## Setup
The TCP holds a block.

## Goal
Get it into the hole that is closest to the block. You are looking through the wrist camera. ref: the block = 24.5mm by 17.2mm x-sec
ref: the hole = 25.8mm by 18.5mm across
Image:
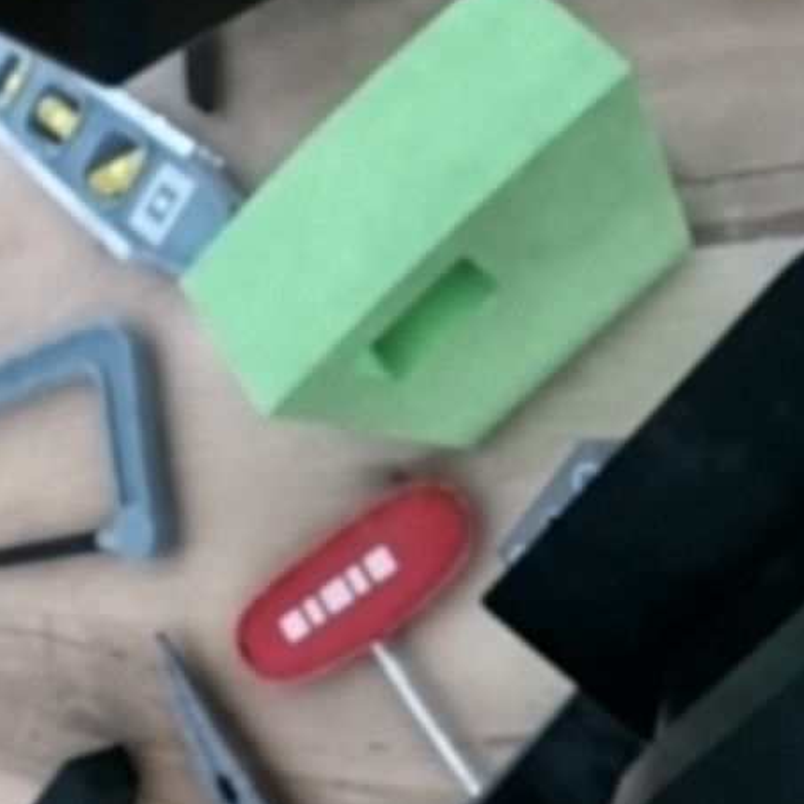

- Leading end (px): [568, 492]
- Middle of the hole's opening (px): [427, 323]
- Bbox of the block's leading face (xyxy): [491, 432, 644, 552]
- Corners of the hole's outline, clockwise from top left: [346, 368], [463, 254], [502, 284], [398, 383]
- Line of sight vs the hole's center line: 64°
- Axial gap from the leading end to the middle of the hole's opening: 36.7 mm
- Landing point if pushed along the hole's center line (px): [429, 321]

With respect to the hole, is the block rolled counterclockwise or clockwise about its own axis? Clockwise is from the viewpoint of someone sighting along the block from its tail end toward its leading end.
Counterclockwise

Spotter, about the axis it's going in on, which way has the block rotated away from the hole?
Counterclockwise

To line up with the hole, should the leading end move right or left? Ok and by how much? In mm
Left, 0.4 mm

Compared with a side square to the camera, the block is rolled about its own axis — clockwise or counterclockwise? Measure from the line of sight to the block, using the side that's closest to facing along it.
Counterclockwise

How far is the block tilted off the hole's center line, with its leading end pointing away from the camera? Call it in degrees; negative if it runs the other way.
12

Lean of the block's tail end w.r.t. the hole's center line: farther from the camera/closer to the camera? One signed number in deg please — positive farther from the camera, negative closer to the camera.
-12
